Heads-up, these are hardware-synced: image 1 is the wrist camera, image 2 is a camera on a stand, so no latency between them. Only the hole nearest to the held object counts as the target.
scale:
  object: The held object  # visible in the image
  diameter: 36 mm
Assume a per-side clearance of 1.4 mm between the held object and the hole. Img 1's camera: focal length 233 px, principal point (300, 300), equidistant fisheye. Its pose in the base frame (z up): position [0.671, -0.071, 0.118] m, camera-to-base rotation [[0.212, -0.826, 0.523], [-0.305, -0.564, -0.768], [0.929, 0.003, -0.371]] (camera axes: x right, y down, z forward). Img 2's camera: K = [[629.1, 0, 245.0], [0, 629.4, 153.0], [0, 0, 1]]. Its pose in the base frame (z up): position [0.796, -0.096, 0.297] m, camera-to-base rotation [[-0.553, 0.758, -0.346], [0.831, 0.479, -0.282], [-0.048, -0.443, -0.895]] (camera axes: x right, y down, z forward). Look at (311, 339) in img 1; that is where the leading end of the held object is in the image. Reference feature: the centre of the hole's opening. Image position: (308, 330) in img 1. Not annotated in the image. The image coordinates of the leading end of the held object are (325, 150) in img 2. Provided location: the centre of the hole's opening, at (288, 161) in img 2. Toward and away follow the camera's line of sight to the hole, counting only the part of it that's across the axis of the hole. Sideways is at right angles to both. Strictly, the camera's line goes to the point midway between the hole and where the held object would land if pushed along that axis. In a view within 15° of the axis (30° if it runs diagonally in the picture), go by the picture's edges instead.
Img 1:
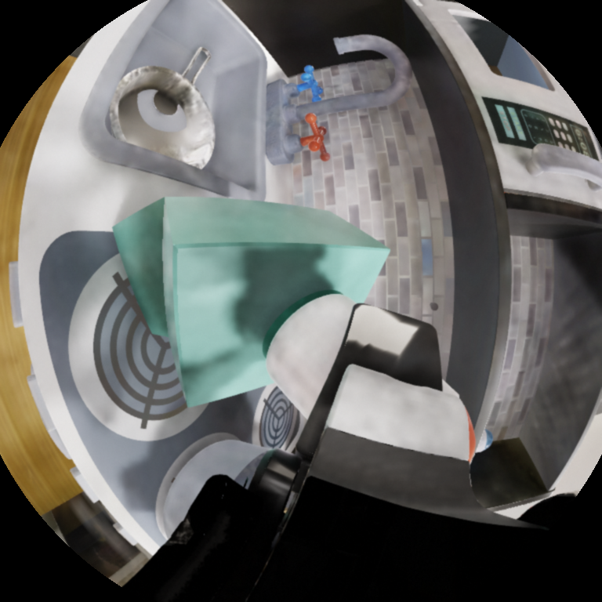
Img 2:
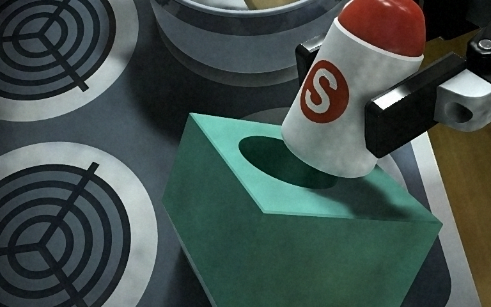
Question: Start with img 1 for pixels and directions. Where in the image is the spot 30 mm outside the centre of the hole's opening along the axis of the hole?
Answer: (356, 391)

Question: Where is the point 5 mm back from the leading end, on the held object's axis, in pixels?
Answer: (321, 348)

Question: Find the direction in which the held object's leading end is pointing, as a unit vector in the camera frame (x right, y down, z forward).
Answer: [-0.58, -0.52, 0.63]

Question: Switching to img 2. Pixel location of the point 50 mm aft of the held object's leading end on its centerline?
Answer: (385, 23)

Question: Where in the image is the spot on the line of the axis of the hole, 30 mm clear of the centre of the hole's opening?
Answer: (317, 86)

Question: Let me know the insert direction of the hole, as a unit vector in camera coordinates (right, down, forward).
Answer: [-0.32, 0.87, 0.38]

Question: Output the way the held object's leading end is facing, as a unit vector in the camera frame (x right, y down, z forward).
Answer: [-0.33, 0.82, 0.48]

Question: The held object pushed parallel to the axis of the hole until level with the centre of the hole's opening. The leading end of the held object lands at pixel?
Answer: (315, 173)

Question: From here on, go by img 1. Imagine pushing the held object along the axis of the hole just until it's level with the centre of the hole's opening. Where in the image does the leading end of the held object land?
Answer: (296, 319)

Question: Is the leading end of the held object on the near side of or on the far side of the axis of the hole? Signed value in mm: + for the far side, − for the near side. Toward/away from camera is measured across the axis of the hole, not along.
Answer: -11

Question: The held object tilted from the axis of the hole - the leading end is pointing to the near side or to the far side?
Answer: Far side

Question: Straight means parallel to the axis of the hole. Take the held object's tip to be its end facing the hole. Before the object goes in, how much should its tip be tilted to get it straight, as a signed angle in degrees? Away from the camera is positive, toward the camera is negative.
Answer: -3.2°

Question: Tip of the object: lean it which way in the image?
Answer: Right

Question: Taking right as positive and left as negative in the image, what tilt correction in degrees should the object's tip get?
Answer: 5.7°
